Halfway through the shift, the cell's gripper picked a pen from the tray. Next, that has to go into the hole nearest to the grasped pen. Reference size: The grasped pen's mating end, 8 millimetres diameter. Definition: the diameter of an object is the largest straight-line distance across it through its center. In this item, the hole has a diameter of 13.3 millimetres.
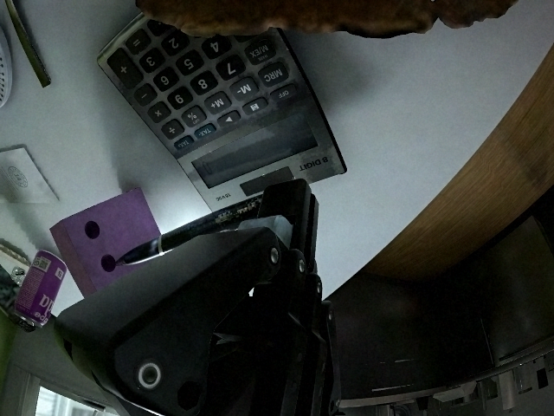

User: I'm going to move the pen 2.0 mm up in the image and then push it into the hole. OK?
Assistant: Not yet. Tilt the pen's back end 4° down in the image and 5° towards the camera, pivoting on its leading end. Then make that move, and guide it straight in.
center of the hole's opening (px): (108, 263)
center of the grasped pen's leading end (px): (116, 263)
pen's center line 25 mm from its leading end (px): (137, 255)
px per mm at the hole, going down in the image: 1.4
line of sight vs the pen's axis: 38°
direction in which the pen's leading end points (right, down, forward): [-0.90, 0.34, 0.28]
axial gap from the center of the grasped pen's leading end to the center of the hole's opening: 11.4 mm
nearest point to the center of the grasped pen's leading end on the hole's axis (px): (116, 261)
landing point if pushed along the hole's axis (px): (109, 265)
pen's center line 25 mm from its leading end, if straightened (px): (136, 258)
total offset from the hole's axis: 2.0 mm
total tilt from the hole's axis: 6°
